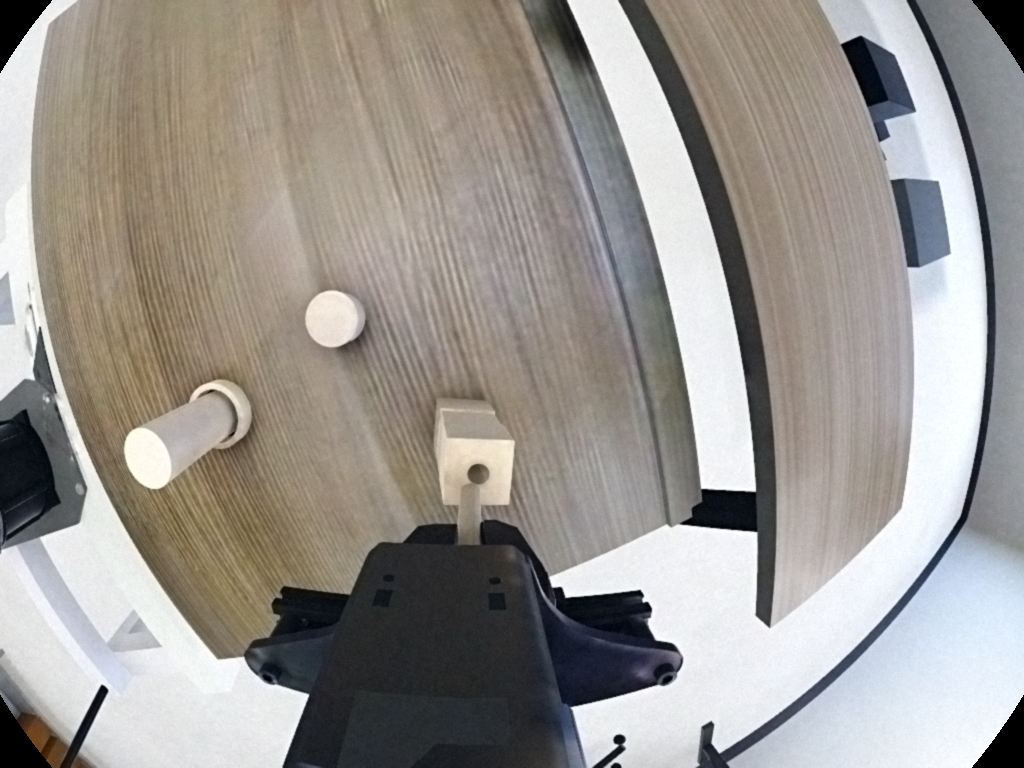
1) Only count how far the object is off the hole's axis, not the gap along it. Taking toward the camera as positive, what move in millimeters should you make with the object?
5.1 mm
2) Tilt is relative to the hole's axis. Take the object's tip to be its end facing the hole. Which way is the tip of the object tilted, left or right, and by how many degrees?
Right, 9 degrees
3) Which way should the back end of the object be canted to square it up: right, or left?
It should be canted right.
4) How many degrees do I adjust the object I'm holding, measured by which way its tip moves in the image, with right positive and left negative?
-9°
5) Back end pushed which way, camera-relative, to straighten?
Toward the camera.
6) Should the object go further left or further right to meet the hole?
right
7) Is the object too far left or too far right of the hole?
left
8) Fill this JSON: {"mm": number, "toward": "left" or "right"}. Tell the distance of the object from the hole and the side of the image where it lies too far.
{"mm": 5.7, "toward": "left"}
